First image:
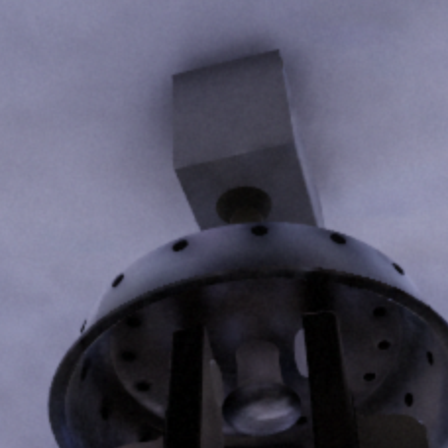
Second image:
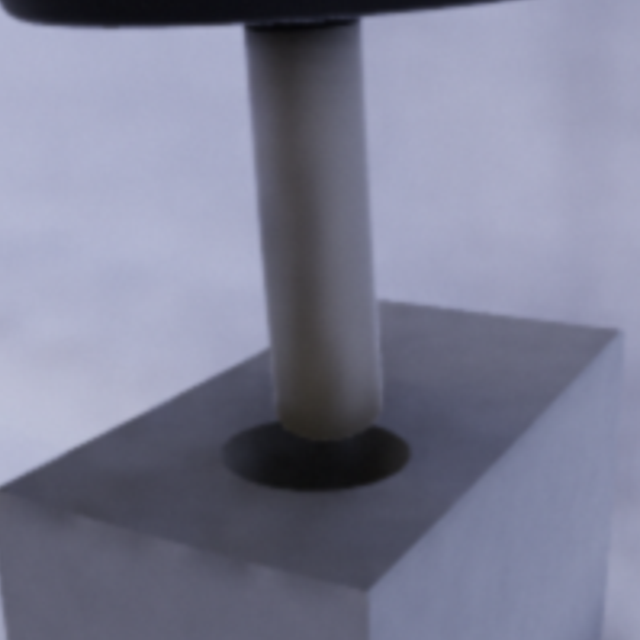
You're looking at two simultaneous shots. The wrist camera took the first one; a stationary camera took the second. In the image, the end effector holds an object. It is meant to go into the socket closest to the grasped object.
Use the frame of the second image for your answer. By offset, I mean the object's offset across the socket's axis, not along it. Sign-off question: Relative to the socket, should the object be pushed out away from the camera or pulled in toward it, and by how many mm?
In toward the camera, 2 mm
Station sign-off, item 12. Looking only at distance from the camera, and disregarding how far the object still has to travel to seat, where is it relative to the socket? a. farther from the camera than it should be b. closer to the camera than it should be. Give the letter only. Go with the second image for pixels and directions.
a
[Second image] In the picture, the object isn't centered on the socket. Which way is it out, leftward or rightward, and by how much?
Rightward, 1 mm
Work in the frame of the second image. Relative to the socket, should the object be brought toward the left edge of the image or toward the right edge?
It should be brought toward the left edge.
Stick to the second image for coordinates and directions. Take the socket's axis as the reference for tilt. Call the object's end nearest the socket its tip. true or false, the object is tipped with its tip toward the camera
false
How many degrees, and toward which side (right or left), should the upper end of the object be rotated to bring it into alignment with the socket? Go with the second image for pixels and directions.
4° to the right
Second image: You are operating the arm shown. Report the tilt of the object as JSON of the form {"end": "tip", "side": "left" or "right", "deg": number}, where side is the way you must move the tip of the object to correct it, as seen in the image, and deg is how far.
{"end": "tip", "side": "left", "deg": 4}
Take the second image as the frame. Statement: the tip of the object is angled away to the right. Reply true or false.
true
